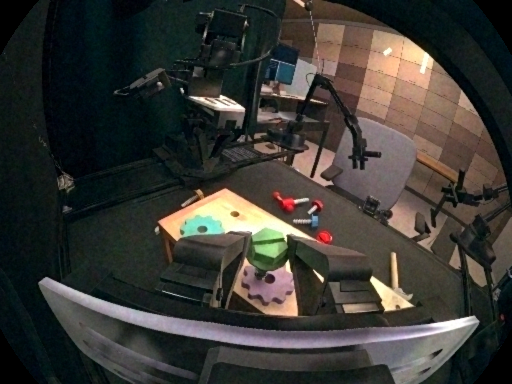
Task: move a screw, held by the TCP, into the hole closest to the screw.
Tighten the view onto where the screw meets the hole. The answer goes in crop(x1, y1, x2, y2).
crop(200, 230, 300, 330)
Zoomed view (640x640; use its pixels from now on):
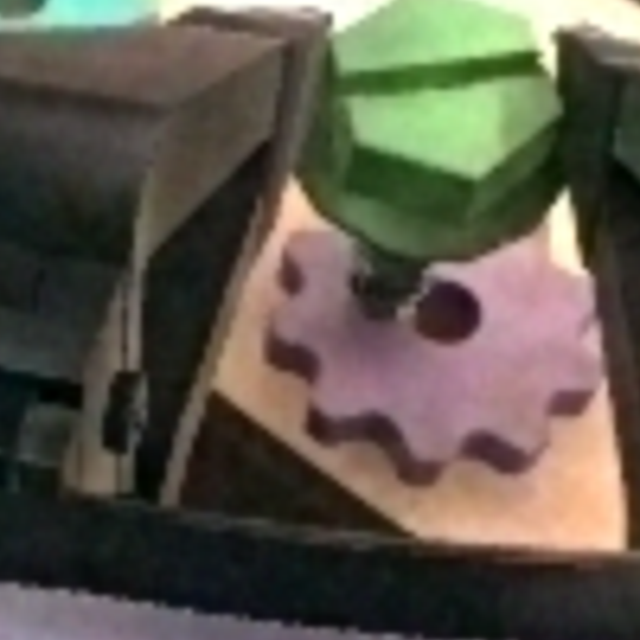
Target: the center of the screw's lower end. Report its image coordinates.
(381, 290)
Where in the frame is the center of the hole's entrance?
(443, 310)
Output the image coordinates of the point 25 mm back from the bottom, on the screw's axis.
(403, 213)
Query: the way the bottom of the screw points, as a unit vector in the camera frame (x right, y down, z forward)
[-0.10, 0.75, 0.66]
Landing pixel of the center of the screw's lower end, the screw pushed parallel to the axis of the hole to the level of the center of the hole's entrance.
(377, 303)
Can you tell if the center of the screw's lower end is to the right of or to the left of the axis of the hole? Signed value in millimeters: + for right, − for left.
-9.6
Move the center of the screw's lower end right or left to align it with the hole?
Right
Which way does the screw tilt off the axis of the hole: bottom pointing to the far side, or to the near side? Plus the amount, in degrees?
10° to the far side
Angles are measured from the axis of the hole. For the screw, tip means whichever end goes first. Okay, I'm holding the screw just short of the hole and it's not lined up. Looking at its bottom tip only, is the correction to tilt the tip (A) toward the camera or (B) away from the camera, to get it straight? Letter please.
A
